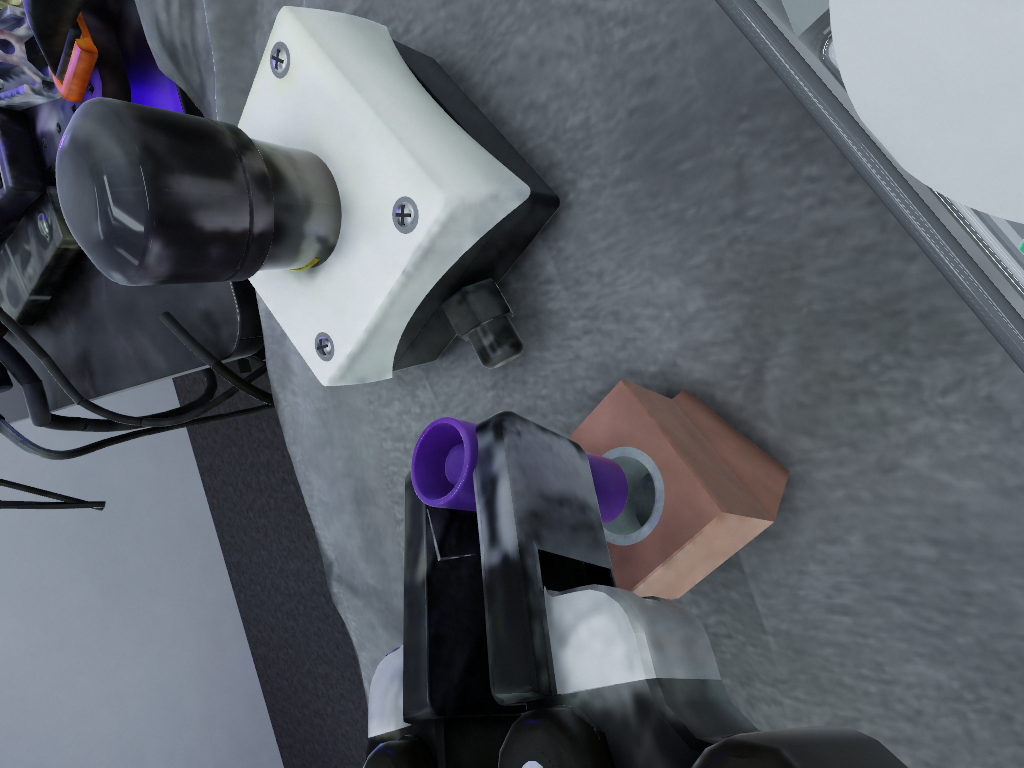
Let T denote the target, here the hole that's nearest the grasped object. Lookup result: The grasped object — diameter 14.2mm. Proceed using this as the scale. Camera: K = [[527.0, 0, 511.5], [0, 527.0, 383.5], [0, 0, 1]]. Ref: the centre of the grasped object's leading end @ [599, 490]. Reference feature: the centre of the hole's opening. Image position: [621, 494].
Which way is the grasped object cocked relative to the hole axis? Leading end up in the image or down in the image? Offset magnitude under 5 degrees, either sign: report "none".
none
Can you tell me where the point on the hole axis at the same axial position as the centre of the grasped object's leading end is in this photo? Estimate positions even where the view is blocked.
[592, 489]
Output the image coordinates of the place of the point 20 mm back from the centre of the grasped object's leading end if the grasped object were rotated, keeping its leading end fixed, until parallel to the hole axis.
[532, 478]
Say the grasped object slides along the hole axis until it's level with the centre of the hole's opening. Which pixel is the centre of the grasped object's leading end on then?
[628, 495]
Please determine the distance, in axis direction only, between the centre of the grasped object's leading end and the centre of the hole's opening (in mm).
10.5
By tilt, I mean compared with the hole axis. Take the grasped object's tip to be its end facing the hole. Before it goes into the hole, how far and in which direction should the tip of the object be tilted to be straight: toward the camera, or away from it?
5° toward the camera
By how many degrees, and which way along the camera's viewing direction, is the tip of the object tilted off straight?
5° away from the camera
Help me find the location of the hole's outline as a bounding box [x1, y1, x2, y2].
[591, 456, 655, 535]
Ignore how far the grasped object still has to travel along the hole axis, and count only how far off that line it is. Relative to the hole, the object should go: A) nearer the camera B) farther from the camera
B
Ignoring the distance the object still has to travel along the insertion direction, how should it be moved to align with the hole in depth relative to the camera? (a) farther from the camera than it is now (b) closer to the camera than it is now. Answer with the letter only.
a
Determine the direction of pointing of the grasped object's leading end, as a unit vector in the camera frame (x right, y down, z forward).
[0.67, 0.24, 0.70]
